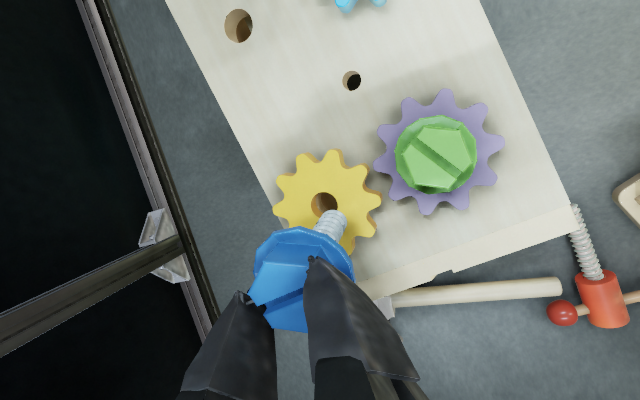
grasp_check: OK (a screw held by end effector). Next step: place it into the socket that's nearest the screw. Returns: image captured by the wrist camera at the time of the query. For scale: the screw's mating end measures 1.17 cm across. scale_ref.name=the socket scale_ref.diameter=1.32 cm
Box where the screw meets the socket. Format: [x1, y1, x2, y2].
[270, 140, 390, 260]
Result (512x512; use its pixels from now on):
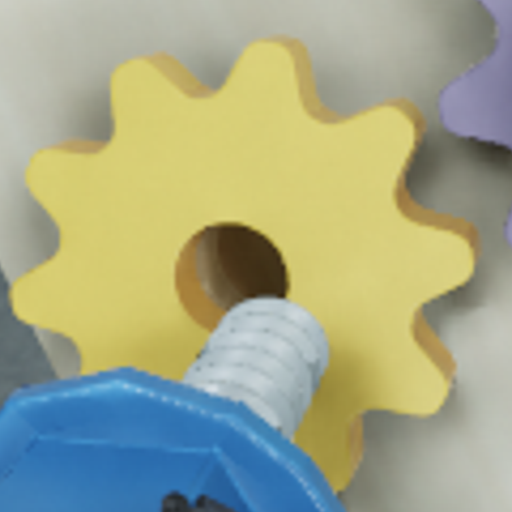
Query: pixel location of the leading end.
[281, 344]
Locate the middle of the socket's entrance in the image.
[230, 280]
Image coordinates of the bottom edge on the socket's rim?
[230, 337]
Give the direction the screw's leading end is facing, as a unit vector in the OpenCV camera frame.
[0.26, -0.34, 0.90]
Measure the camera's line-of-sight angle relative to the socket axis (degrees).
20°
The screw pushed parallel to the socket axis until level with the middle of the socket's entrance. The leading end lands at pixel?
[310, 309]
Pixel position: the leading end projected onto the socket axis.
[194, 312]
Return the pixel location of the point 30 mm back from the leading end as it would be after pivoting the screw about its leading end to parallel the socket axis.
[202, 439]
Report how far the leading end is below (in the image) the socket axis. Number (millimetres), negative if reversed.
2.7
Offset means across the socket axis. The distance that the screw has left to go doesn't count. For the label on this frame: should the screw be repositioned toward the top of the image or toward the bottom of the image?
Top
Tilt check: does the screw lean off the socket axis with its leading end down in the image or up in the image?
up
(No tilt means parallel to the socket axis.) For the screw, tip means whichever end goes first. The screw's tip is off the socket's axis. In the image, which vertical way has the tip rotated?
Up
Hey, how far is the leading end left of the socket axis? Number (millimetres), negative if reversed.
-9.2
